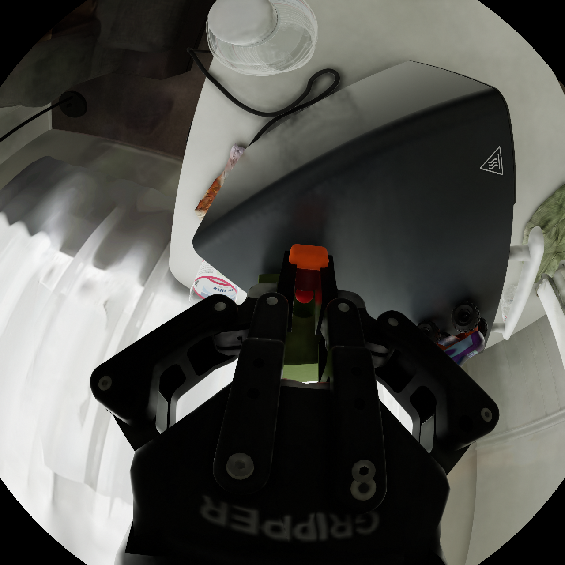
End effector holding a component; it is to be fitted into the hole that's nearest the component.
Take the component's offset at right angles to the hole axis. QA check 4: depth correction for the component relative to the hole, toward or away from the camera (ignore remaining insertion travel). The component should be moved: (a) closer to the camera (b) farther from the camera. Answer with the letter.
b

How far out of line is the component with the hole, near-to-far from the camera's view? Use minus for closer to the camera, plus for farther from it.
-2.9 mm

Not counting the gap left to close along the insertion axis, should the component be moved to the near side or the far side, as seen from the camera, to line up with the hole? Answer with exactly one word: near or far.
far

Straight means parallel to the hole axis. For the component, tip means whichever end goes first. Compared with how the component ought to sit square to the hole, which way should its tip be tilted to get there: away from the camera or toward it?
Away from the camera
